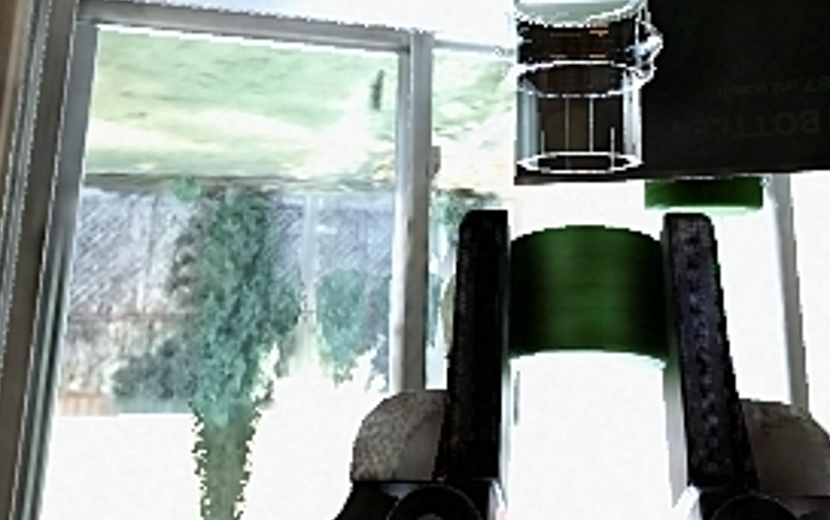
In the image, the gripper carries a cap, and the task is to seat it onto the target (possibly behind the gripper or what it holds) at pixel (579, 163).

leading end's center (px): (585, 249)
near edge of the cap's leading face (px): (584, 223)
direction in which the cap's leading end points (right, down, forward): [0.03, -0.88, 0.47]
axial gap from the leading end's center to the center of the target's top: 13.6 mm
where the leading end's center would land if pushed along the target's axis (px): (582, 163)
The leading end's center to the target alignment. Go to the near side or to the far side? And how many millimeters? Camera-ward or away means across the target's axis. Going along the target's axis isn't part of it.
Can't tell exactly from this view: somewhere between 4.0 mm to the near side and 9.0 mm to the far side. I'd look again from closer, or from another side.
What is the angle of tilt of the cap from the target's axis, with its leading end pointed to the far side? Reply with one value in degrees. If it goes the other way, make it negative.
13
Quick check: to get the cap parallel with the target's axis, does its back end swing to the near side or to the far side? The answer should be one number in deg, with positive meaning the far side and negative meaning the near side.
13
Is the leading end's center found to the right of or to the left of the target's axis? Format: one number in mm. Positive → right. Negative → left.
0.6
